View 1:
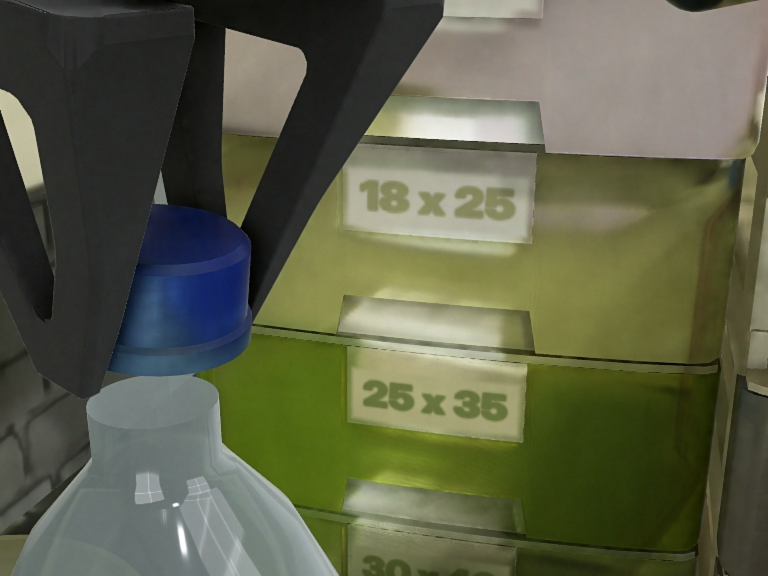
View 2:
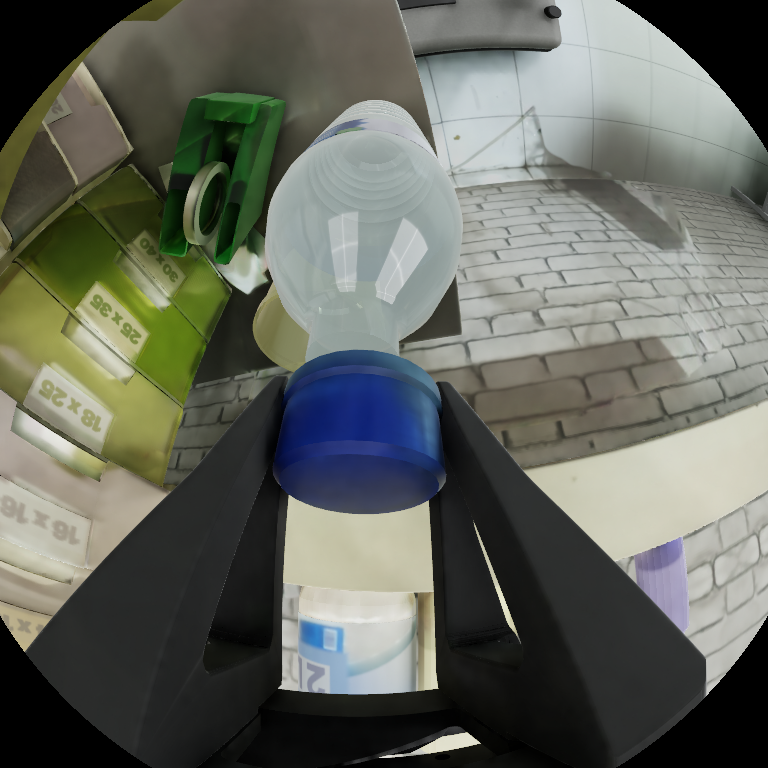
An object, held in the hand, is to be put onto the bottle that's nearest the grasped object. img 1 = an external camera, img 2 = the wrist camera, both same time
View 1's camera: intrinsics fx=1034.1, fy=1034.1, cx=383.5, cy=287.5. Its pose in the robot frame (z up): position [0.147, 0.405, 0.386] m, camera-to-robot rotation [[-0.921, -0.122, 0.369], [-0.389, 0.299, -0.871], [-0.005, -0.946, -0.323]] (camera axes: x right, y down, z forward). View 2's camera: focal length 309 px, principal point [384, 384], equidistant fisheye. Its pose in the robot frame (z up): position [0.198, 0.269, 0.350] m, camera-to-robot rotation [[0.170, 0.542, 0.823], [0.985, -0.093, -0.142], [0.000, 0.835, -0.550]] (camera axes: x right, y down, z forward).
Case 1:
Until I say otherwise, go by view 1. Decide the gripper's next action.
Swing the object's rear end 5 deg to the left and 6 deg further from the camera, pivoting on its leading end. Shift the object 2 mm to the left and 7 mm further from the camera. Then slide it straight on.
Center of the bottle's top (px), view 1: [153, 399]
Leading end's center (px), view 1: [156, 331]
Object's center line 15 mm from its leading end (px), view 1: [158, 257]
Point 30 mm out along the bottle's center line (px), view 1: [141, 256]
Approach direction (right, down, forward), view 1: [0.00, 0.95, 0.32]
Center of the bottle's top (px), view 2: [352, 363]
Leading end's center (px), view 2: [362, 407]
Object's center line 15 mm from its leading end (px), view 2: [359, 468]
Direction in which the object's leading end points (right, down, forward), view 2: [-0.01, -0.75, 0.66]
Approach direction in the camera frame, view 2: [0.00, -0.84, 0.55]
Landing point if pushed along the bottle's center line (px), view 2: [364, 348]
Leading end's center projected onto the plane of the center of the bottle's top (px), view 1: [163, 414]
